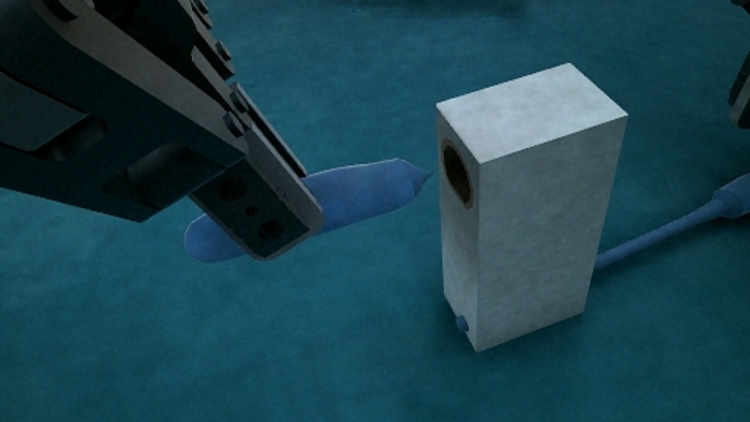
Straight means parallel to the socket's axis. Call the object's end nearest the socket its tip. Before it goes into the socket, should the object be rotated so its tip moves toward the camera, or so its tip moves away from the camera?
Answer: It should be rotated so its tip moves away from the camera.
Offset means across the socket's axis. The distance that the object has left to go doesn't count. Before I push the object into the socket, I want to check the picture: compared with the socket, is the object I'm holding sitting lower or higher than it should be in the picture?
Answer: higher
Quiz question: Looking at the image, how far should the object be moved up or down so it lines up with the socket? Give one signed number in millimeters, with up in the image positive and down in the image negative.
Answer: -2 mm
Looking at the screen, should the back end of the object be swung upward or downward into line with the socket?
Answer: downward
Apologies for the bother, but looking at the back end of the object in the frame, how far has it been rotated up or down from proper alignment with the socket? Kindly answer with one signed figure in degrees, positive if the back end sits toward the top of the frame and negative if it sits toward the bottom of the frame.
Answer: +3°
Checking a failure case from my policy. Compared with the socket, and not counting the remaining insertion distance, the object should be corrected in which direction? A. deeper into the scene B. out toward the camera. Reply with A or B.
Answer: A
